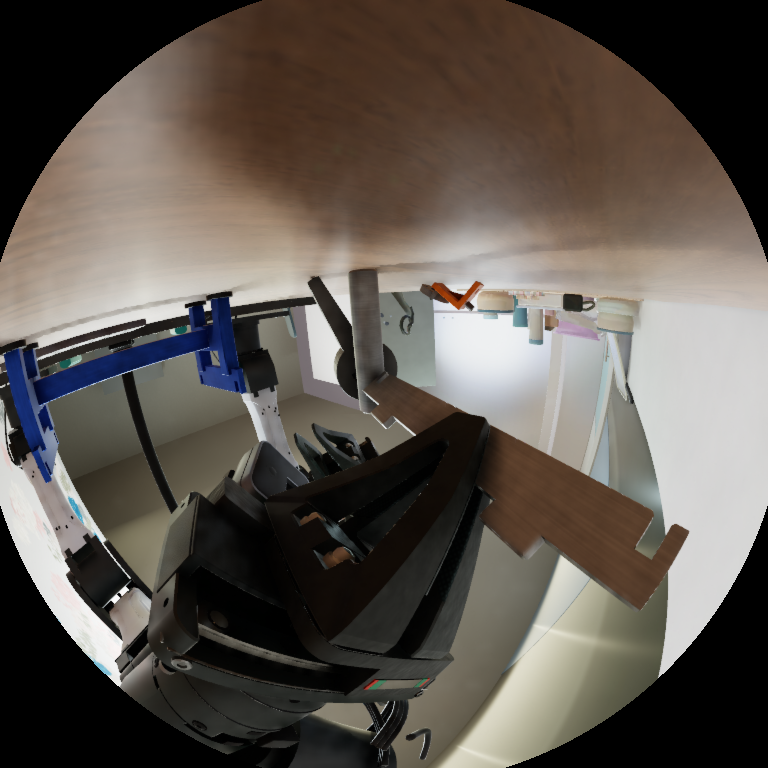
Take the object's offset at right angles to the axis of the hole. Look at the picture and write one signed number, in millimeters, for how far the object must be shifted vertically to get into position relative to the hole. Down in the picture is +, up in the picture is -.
-1.6 mm
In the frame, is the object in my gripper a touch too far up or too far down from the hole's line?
down
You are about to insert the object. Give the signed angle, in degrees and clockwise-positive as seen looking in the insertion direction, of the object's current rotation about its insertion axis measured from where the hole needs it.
-7°
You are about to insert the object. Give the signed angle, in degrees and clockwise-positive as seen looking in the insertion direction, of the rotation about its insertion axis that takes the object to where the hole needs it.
+7°
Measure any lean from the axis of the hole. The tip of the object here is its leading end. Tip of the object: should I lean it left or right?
Right.
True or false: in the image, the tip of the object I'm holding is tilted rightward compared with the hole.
False
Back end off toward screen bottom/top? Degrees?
Toward screen top, 3°
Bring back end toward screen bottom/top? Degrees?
Toward screen bottom, 3°
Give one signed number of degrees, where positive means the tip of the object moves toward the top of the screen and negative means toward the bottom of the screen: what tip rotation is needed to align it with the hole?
3
